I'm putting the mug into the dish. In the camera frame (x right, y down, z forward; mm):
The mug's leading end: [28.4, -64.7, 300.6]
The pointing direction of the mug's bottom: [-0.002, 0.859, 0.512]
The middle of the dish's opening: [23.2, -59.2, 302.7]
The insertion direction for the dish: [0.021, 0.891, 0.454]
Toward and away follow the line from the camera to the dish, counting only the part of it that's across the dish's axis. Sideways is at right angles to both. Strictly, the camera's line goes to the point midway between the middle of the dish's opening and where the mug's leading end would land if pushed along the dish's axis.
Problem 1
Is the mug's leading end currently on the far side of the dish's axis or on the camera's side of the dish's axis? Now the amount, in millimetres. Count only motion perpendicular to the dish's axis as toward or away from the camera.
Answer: Far side, 1.1 mm
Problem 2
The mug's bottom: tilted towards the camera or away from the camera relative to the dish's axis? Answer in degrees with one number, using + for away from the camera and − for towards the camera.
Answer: +4
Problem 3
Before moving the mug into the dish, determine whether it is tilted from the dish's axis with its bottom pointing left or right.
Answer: Left
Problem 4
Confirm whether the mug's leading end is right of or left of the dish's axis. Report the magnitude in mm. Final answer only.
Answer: Right, 5.3 mm
